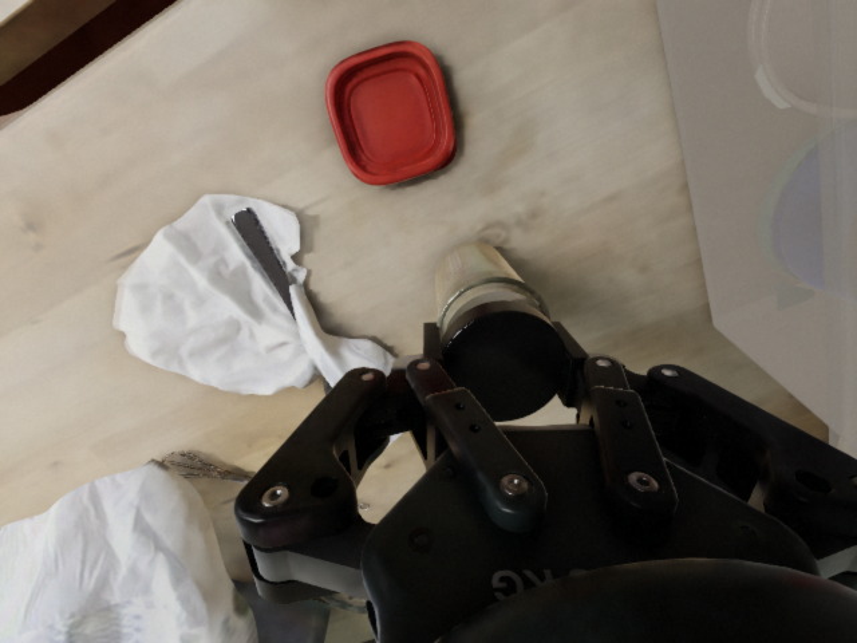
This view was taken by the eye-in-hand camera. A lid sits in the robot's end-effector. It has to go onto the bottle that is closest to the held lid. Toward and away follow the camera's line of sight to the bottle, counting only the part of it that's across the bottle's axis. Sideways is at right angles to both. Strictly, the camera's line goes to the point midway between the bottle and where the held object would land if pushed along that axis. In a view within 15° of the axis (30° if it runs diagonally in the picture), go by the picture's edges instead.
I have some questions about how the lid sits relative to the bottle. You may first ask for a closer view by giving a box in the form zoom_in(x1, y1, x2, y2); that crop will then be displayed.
zoom_in(370, 240, 590, 460)
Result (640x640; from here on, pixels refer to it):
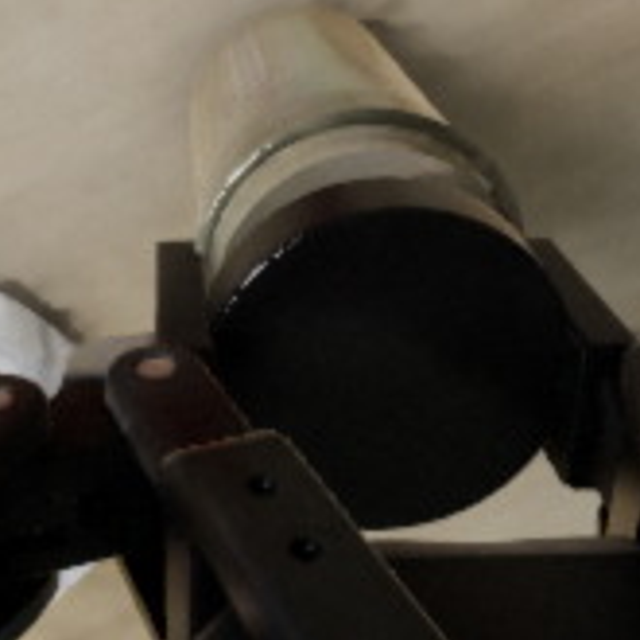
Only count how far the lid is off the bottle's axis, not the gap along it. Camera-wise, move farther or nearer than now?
Nearer
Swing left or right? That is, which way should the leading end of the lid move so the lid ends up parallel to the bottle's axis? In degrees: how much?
0°
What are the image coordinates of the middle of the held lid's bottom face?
(372, 340)
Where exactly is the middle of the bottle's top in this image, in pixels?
(370, 298)
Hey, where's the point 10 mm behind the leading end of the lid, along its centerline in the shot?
(386, 377)
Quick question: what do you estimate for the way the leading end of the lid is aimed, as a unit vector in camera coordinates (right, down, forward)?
[-0.01, -0.40, 0.92]
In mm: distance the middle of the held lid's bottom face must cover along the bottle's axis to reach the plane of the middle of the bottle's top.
3.5 mm
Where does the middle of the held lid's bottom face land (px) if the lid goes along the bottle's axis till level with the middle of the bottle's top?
(368, 328)
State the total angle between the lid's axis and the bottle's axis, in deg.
1°
